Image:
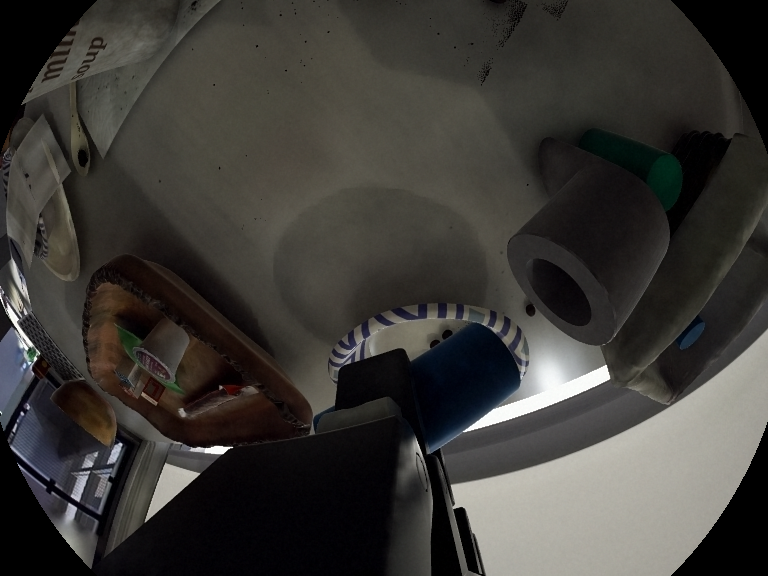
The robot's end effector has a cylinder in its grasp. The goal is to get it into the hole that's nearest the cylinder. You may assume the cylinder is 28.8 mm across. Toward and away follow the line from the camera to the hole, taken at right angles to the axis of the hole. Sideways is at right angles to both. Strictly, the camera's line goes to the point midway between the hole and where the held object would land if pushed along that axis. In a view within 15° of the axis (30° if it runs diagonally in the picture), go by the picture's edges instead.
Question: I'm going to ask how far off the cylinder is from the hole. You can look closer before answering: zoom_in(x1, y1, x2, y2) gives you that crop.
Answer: zoom_in(410, 170, 700, 460)
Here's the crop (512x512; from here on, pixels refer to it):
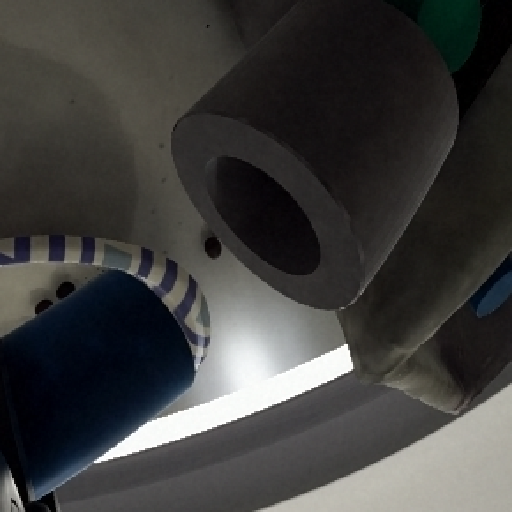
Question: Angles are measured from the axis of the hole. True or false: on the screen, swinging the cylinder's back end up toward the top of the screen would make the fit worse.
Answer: True
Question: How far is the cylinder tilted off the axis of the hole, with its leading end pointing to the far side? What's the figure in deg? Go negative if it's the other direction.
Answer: 15
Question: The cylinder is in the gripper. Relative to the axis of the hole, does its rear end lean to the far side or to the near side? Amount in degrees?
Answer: Near side, 15°
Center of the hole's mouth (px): (259, 218)
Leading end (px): (145, 330)
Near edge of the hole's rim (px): (285, 189)
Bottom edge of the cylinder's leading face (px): (188, 389)
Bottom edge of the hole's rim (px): (311, 273)
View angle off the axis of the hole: 64°
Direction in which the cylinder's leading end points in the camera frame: [0.86, -0.47, 0.20]
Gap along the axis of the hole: 33.9 mm
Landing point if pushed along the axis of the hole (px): (258, 216)
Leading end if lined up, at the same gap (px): (147, 332)
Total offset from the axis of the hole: 0.6 mm
